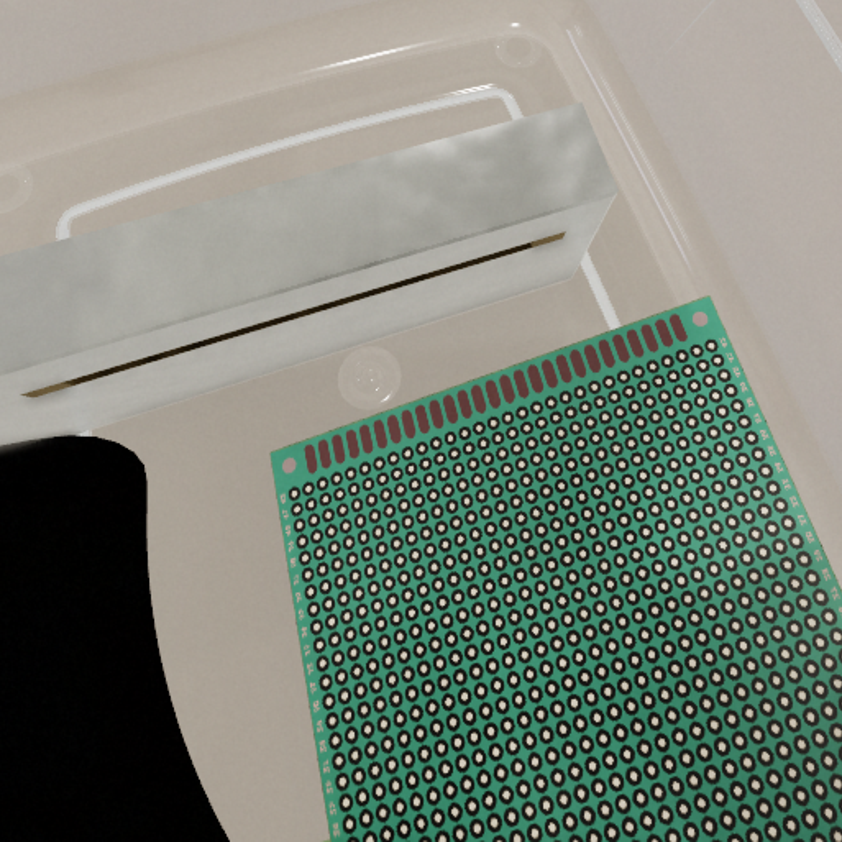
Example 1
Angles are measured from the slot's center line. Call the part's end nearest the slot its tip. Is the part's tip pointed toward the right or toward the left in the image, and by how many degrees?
Toward the right, 2°

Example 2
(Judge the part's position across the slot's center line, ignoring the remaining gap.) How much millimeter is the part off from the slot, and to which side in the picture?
25.5 mm to the right

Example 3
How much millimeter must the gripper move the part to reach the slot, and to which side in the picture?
25.5 mm to the left

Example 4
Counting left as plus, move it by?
25.5 mm

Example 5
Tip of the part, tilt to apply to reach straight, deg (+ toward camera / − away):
5°

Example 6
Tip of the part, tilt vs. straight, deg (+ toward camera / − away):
-5°

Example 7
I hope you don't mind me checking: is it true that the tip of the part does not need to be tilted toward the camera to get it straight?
No
